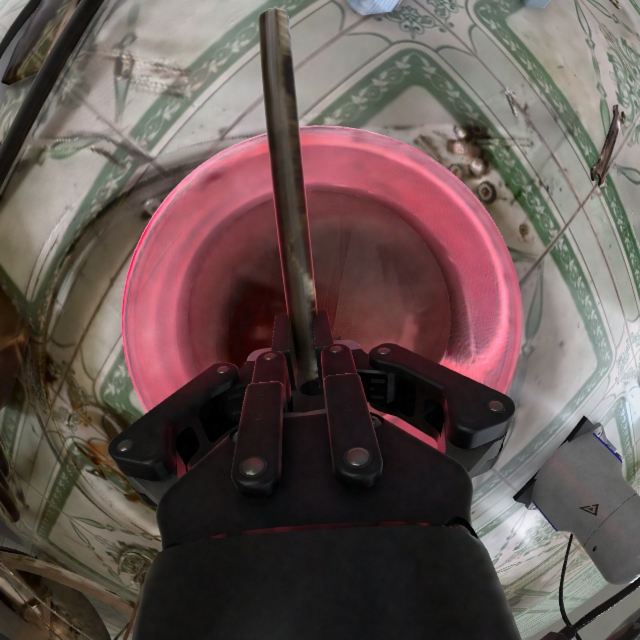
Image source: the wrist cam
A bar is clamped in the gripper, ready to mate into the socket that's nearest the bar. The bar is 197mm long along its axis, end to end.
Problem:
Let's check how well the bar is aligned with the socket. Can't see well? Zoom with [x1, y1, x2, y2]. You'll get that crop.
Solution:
[240, 290, 380, 430]
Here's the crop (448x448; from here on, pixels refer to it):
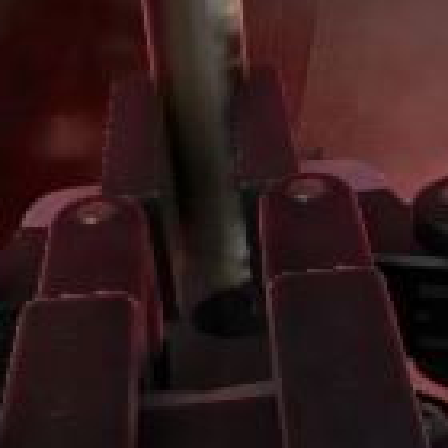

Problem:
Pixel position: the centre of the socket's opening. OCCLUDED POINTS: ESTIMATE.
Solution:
(238, 313)

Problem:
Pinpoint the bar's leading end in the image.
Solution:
(224, 278)

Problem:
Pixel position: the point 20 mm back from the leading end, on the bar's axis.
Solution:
(212, 175)

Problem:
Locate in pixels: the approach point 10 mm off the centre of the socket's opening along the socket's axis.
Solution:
(233, 262)

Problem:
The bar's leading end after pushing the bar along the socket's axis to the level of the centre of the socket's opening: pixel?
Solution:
(227, 310)

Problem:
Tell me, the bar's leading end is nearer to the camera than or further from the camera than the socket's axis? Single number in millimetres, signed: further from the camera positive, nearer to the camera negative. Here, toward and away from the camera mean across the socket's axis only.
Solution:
1.6

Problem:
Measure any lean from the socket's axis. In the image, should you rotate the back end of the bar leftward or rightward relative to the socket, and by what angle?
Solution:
Rightward, 2°

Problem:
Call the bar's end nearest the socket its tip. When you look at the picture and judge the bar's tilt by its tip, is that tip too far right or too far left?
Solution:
The tip is too far right.

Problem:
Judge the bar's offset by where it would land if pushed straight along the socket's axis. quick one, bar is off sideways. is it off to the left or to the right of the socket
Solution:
to the left

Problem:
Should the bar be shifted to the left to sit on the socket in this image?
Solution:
No

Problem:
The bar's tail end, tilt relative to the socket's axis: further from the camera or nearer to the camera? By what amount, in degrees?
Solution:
4 degrees nearer

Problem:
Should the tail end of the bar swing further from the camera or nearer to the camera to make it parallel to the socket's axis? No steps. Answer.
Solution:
further
